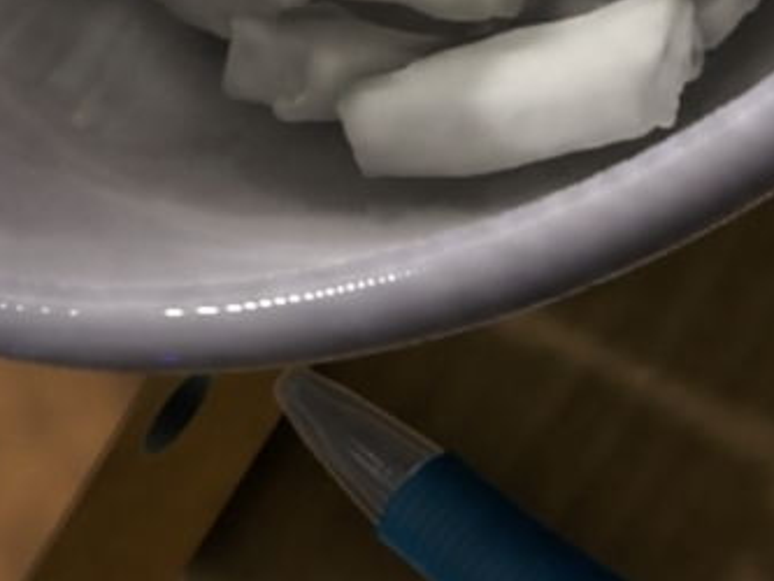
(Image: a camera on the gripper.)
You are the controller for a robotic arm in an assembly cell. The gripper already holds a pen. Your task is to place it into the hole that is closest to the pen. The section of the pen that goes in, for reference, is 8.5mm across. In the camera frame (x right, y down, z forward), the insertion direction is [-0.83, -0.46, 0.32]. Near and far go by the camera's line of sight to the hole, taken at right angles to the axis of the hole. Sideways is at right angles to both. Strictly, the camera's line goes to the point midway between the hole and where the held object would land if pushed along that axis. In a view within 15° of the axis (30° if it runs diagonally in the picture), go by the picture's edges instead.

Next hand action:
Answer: Tilt the pen's tail end 8° toward the top of the picture and 13° further from the camera, pivoting on its leading end. Move the pen 8.4 mm toward the bottom of the picture and 4.8 mm nearer to the camera. Then push it straight in.
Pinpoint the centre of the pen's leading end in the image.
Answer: (287, 380)
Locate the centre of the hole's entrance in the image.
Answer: (178, 412)
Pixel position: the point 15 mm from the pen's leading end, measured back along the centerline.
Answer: (399, 480)
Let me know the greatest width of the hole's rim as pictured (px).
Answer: 105
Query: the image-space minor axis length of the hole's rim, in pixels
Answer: 32
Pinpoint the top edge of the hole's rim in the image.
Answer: (209, 369)
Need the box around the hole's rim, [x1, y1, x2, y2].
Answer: [144, 368, 211, 455]
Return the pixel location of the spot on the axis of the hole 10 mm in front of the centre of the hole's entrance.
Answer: (266, 474)
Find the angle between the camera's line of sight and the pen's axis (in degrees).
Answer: 63
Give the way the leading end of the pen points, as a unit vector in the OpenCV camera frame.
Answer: [-0.70, -0.45, 0.55]
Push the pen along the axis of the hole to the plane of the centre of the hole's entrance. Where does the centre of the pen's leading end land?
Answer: (242, 349)
